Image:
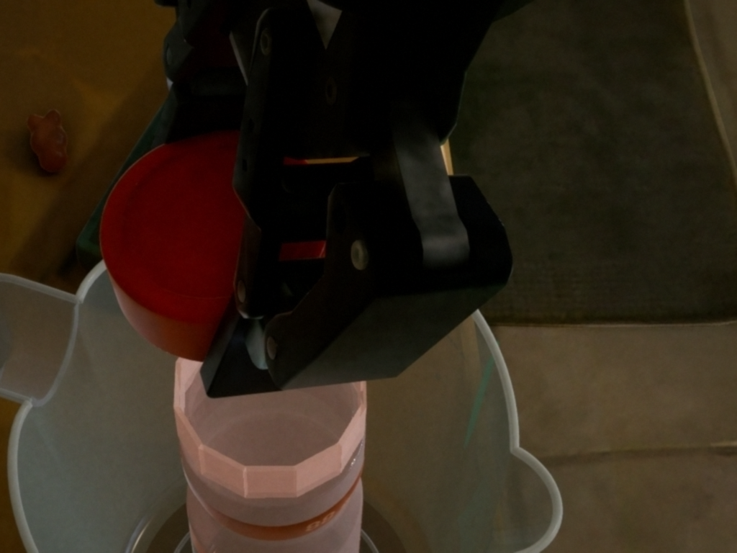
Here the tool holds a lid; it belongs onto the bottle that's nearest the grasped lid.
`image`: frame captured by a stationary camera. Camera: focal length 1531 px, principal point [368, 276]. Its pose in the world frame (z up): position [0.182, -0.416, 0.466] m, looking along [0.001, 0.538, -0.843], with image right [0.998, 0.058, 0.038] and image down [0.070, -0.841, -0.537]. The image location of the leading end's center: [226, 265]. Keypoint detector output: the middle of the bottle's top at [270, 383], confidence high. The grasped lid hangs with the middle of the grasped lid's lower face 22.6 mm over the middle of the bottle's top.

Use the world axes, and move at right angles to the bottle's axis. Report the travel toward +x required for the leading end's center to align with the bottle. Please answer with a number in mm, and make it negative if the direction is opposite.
11.9
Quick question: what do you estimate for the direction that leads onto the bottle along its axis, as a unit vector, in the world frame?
[0.00, 0.00, -1.00]
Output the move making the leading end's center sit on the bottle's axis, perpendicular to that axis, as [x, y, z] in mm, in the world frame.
[11.9, -18.9, 0.0]
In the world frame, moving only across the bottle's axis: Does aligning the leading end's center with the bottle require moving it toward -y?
Yes
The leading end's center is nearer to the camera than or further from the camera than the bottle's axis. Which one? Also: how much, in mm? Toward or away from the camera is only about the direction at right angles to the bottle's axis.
Further, 20.4 mm
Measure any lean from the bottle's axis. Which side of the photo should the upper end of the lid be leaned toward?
The right.
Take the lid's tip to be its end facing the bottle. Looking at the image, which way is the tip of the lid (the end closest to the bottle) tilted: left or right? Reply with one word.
right
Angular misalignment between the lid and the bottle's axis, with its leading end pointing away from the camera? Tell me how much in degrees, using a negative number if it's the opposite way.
-1
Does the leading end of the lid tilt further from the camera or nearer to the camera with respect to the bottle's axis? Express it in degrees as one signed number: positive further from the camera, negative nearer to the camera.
-1
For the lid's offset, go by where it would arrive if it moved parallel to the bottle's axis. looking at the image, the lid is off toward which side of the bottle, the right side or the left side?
the left side
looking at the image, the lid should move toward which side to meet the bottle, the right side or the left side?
the right side
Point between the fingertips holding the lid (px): [212, 288]
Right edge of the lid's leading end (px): [340, 253]
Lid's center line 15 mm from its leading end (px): [218, 230]
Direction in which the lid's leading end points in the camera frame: [0.06, 0.54, 0.84]
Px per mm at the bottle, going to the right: 4.1
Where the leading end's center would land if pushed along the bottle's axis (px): [230, 314]
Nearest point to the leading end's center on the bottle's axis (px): [268, 337]
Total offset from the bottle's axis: 22.3 mm
